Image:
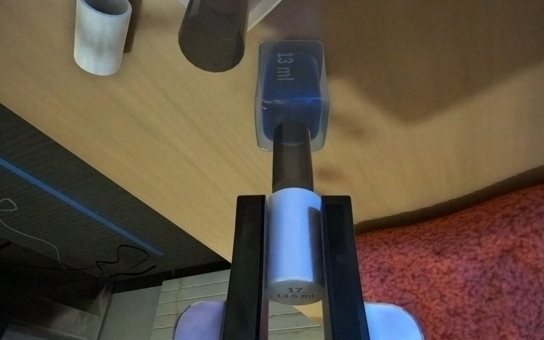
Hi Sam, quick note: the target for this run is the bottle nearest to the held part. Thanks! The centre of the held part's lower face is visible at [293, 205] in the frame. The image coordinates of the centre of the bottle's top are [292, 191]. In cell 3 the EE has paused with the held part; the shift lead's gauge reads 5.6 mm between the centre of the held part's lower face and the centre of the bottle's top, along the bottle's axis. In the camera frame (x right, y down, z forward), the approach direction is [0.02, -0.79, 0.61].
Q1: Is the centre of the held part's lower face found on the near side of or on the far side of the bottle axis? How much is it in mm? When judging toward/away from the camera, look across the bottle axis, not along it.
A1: 0 mm

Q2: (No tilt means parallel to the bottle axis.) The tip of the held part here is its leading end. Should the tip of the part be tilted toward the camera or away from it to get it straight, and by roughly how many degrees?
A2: Toward the camera, 5°

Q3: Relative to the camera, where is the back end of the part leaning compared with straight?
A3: Toward the camera
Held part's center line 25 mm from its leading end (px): [294, 284]
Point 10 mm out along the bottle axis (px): [293, 218]
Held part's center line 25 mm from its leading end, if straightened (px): [295, 287]
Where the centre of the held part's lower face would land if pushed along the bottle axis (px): [293, 190]
